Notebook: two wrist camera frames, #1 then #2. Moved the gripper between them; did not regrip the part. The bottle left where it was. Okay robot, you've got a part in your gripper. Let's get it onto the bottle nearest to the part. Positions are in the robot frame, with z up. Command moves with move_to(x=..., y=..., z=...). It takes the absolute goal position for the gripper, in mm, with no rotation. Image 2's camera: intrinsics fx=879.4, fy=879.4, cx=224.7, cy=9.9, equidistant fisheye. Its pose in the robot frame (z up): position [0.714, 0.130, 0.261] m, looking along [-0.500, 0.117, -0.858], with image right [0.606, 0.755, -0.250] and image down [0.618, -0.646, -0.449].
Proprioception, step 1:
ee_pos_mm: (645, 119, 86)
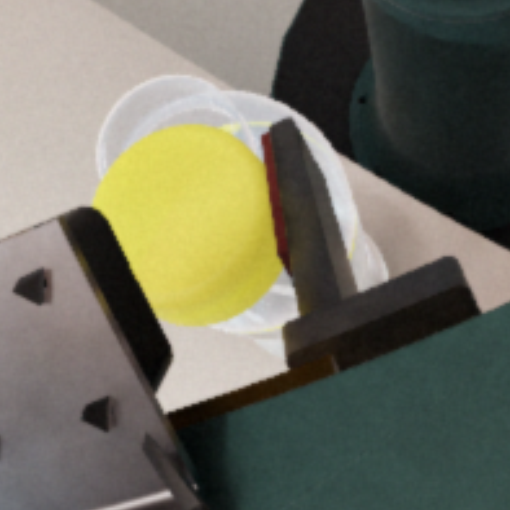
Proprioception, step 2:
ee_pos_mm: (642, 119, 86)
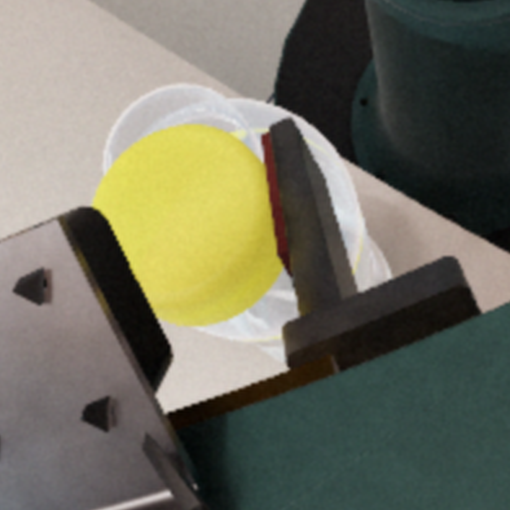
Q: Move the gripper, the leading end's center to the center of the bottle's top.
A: move_to(x=618, y=125, z=75)
